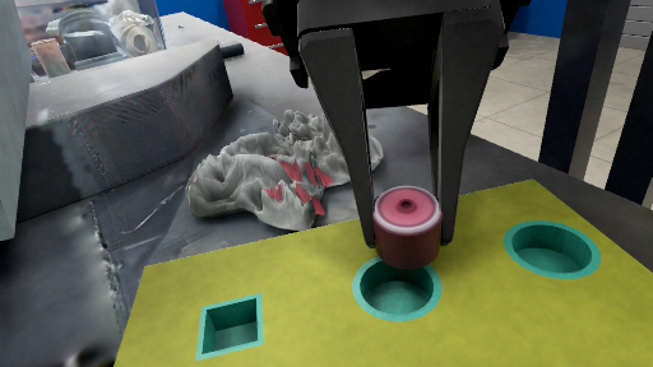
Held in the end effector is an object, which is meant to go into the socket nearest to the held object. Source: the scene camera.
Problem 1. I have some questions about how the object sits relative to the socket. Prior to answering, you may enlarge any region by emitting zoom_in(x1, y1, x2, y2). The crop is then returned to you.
zoom_in(310, 150, 510, 350)
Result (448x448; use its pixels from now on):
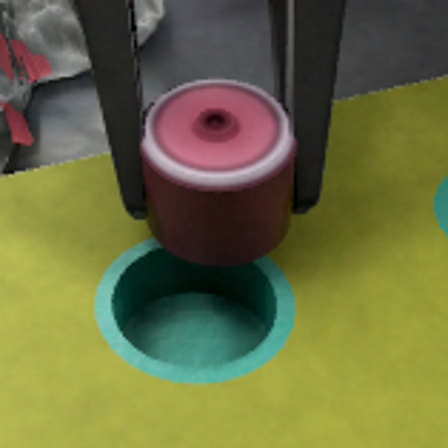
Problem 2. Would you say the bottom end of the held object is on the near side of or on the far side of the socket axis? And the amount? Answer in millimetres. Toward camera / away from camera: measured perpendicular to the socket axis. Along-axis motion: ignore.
Far side, 17.2 mm
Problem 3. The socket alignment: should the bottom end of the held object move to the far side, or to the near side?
Near side
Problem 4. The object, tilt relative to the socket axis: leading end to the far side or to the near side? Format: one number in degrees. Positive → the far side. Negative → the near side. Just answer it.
7.6
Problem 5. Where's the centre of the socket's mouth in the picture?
(192, 300)
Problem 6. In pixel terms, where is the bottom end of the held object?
(217, 207)
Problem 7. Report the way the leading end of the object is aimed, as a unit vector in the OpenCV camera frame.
[0.14, 0.76, 0.64]
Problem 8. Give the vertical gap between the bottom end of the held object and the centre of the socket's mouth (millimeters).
4.7 mm
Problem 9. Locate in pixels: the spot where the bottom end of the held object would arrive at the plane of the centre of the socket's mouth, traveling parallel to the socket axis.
(217, 226)
